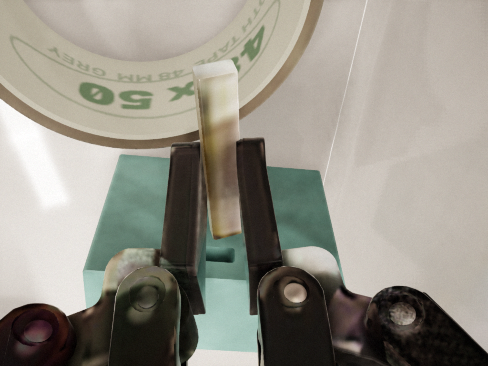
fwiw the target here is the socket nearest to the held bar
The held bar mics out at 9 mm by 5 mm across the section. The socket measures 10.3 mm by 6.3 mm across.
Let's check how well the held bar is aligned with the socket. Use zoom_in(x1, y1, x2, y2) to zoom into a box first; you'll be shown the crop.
zoom_in(110, 130, 310, 330)
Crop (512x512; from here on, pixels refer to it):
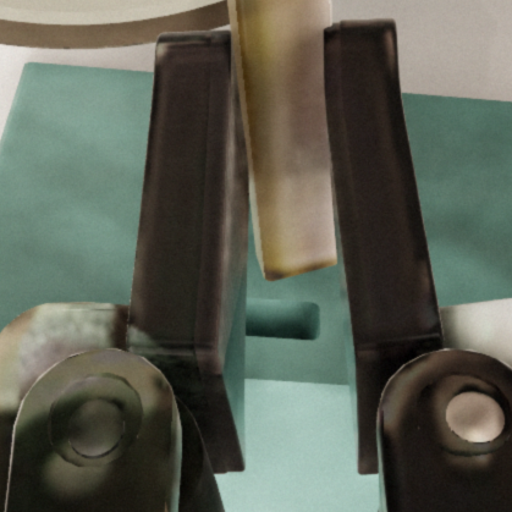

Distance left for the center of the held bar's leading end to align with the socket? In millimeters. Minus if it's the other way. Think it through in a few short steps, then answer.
Leading end at (298, 258), socket at (275, 318)
Gap along the axis ≈ 6.7 mm
Pushed straight in, it lands at (292, 300)
Its miss has a component of 15.6 px right
Scale that way ≈ 8.6 px/mm
Offset = 15.6 / 8.6 = 1.8 mm
Answer: 1.8

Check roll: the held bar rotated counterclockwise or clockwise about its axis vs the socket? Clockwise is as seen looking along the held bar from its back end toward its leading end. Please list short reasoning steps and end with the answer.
Across its leading end, its midline runs from (259, 268) to (335, 248)
Matched to the socket, that would run from (258, 258) to (337, 257)
So it's rolled about 17° counterclockwise
Answer: counterclockwise

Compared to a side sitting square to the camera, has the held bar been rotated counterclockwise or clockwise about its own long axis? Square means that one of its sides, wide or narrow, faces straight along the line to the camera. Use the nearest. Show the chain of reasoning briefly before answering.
Across its leading end, its midline runs from (259, 268) to (335, 248)
Square to the camera, that would run from (258, 261) to (337, 255)
So it's rolled about 12° counterclockwise
Answer: counterclockwise

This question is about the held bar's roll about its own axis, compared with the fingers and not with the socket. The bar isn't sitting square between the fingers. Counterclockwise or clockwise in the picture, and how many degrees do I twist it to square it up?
Clockwise, 15°

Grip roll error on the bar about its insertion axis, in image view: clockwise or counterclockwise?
counterclockwise

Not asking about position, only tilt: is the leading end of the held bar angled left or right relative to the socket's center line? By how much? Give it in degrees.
right, 6°

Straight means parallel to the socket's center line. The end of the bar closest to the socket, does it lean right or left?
It leans right.

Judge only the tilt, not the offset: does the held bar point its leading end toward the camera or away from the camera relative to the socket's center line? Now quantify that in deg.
away, 14°

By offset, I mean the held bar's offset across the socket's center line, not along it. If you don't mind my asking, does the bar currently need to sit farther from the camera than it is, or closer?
closer

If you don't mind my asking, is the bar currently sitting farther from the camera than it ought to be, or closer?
farther

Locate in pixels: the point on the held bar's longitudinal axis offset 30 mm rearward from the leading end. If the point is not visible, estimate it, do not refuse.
(285, 82)

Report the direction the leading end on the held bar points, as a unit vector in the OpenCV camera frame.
[0.02, 0.64, 0.77]

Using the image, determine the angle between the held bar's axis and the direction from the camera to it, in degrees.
35°

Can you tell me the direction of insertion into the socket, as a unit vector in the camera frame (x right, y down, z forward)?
[-0.11, 0.80, 0.59]

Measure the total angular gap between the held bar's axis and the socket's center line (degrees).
16°
